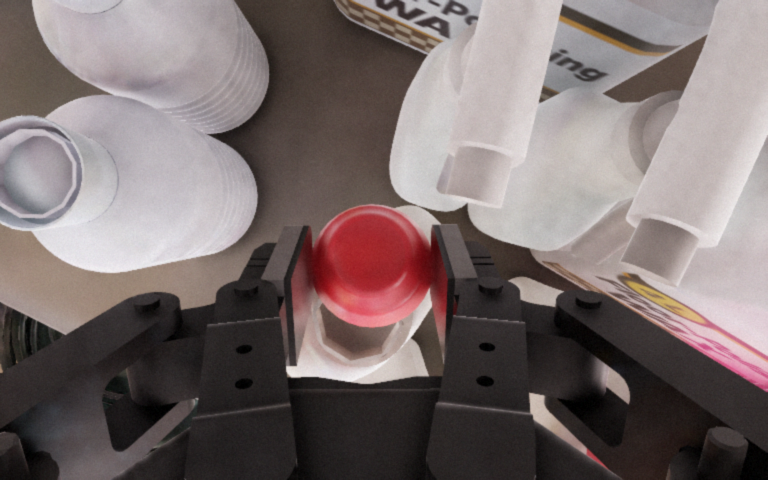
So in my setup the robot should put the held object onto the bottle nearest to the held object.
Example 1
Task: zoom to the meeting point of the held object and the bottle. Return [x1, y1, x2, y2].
[160, 90, 530, 460]
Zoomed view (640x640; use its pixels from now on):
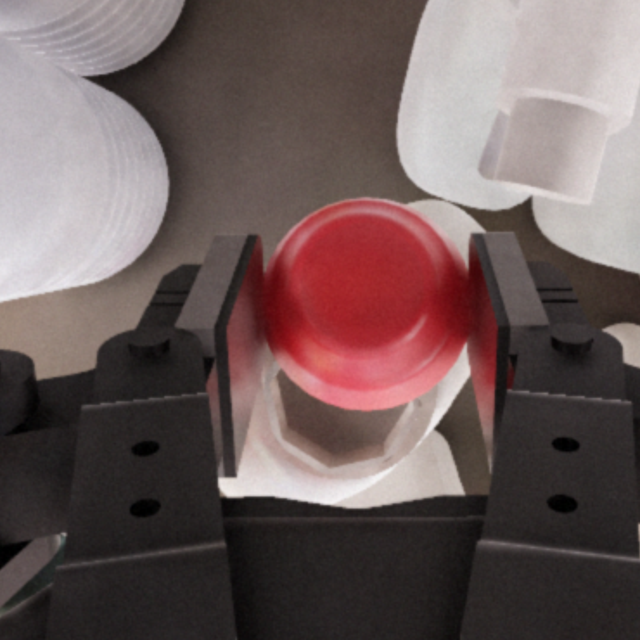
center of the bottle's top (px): [341, 395]
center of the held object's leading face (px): [366, 303]
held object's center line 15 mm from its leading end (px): [364, 293]
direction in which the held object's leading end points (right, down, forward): [0.00, 0.14, 0.99]

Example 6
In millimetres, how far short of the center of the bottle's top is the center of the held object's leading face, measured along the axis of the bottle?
Unclear when looking along the axis: about 5 to 24 mm. A side view would help.
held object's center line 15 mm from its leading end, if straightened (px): [366, 310]
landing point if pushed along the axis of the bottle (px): [367, 298]

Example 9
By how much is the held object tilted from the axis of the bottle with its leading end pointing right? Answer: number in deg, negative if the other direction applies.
1

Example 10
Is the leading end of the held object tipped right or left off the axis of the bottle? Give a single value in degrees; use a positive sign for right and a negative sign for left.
1

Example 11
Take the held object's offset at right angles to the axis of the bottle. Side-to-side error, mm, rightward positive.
4.5 mm

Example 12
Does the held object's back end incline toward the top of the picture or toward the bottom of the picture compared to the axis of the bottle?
up

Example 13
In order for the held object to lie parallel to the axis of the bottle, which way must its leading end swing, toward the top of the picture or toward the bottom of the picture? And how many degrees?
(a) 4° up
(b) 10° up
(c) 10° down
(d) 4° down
b

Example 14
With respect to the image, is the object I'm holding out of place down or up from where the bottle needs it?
up

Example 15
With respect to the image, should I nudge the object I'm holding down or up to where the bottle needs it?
down
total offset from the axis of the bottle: 17.7 mm
